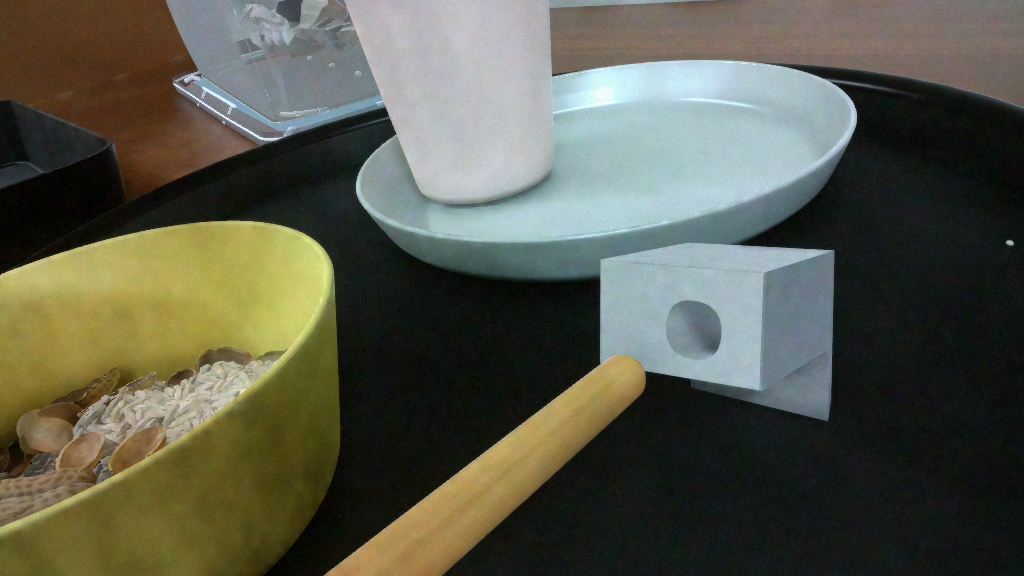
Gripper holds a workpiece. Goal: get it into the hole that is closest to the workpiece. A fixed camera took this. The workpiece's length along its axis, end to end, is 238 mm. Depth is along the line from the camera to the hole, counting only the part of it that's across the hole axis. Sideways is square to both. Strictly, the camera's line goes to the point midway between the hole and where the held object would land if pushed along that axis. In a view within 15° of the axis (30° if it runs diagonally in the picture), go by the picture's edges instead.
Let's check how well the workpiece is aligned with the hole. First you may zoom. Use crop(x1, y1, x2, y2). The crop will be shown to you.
crop(510, 240, 760, 490)
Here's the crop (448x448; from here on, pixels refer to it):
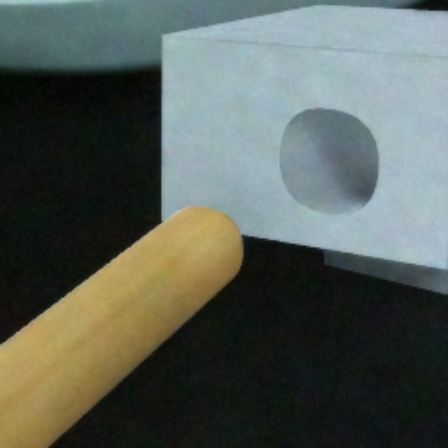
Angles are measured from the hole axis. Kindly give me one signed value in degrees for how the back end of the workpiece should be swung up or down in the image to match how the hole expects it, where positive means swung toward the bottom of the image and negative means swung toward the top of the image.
-10.4°
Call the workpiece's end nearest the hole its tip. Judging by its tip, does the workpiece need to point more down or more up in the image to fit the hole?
down
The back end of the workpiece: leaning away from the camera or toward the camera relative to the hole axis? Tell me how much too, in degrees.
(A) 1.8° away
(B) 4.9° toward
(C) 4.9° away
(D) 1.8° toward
C
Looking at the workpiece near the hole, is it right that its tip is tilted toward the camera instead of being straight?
Yes
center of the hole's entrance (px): x=328, y=161
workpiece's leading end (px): x=213, y=238
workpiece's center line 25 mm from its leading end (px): x=44, y=378
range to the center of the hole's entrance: 14.1 cm
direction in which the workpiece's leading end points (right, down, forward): [0.60, -0.33, 0.73]
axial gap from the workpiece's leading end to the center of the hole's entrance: 23 mm
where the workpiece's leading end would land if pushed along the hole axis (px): x=332, y=187
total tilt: 11.5°
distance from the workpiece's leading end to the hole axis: 3 mm
